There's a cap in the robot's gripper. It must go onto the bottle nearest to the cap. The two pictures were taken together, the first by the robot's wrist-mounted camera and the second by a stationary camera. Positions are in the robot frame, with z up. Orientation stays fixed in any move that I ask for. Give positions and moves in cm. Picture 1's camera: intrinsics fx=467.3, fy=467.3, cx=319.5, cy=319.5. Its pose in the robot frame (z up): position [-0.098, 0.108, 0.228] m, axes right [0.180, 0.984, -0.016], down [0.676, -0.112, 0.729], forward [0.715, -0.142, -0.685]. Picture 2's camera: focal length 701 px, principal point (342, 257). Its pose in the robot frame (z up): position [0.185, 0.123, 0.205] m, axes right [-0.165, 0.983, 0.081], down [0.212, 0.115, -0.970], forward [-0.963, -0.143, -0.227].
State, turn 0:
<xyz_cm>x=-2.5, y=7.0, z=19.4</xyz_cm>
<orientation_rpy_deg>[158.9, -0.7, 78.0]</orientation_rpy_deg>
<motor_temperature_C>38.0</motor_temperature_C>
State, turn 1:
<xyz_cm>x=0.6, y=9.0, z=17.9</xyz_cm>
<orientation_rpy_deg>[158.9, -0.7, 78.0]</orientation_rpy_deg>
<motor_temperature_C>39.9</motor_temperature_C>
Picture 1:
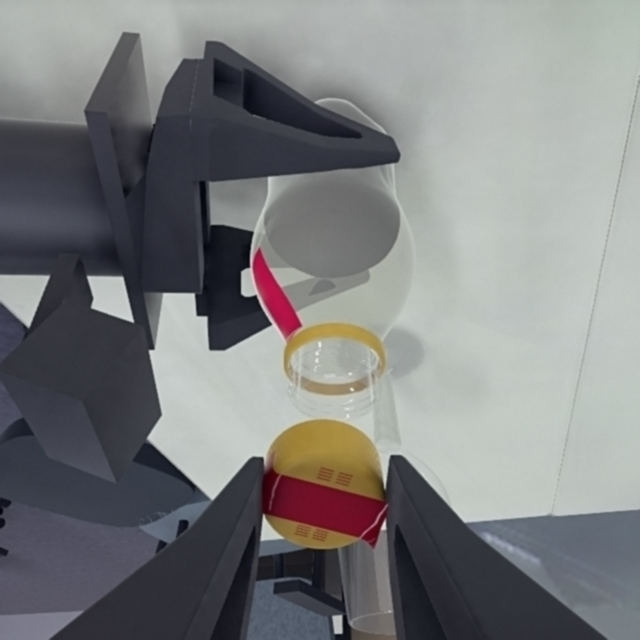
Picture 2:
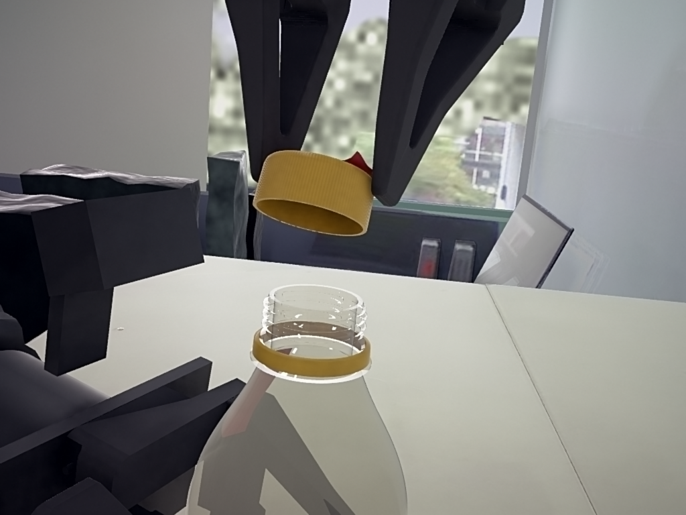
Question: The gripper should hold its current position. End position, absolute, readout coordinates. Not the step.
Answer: x=0.6, y=9.0, z=17.9

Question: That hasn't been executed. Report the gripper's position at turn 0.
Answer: x=-2.5, y=7.0, z=19.4

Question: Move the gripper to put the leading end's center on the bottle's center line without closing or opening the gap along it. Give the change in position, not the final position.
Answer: x=0.0, y=0.3, z=0.0
